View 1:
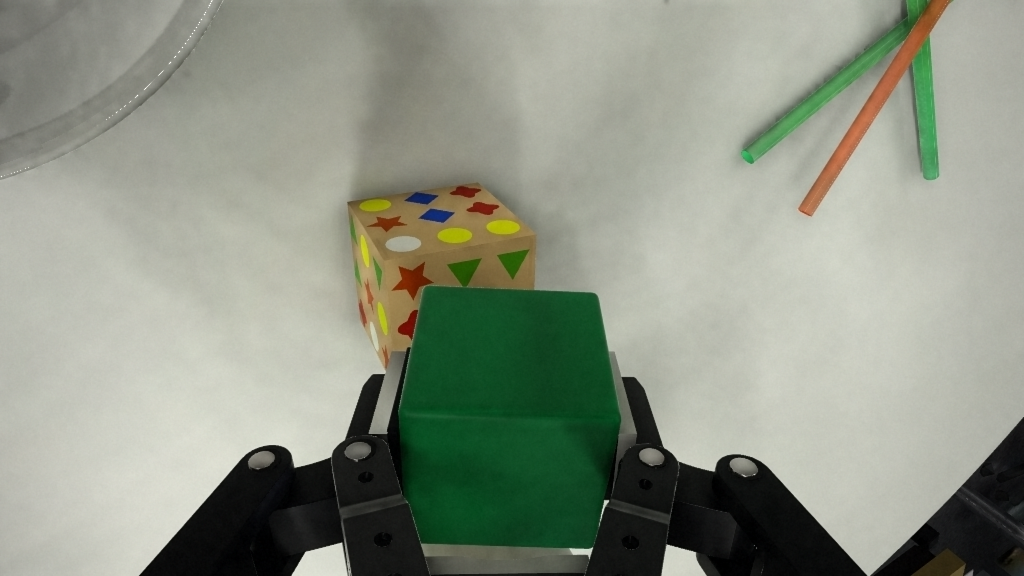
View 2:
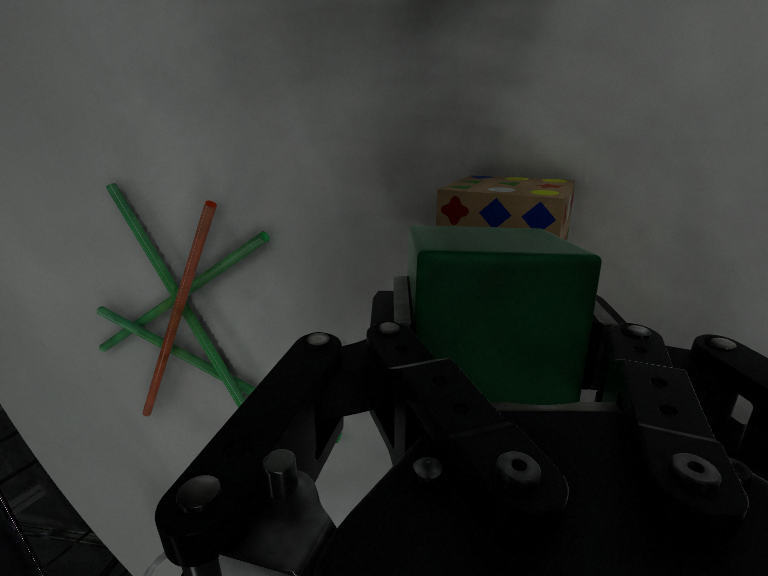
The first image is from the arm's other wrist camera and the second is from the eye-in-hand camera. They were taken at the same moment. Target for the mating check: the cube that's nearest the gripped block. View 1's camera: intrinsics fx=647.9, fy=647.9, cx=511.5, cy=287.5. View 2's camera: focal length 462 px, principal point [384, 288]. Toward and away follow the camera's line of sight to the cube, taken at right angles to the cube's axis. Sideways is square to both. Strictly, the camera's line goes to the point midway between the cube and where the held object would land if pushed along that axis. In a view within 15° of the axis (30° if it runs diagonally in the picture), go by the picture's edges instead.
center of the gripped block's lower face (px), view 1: [506, 353]
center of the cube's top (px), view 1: [466, 316]
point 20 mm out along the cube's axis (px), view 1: [488, 346]
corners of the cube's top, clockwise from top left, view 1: [383, 261], [538, 233], [533, 360], [395, 396]
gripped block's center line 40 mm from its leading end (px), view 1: [505, 456]
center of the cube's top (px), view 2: [492, 254]
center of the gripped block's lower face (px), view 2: [471, 290]
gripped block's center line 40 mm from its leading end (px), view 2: [494, 328]
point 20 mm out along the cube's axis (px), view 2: [481, 267]
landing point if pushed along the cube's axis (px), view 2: [490, 266]
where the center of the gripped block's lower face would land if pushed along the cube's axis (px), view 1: [467, 302]

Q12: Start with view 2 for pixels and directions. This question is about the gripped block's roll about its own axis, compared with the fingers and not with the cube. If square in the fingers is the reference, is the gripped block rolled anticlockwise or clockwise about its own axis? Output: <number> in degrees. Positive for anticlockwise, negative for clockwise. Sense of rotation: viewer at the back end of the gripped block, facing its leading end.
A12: -1.4

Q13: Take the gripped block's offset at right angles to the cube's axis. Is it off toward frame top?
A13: No

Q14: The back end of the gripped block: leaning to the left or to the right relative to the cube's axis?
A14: right

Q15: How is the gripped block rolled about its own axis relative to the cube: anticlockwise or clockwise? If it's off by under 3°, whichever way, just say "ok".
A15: ok

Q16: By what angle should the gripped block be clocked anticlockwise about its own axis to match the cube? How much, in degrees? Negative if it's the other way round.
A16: 0.9

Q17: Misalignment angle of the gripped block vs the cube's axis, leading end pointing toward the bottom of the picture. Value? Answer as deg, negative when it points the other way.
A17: 5.3

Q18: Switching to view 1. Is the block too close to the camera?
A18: Yes.

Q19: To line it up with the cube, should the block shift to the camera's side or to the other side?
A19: the other side
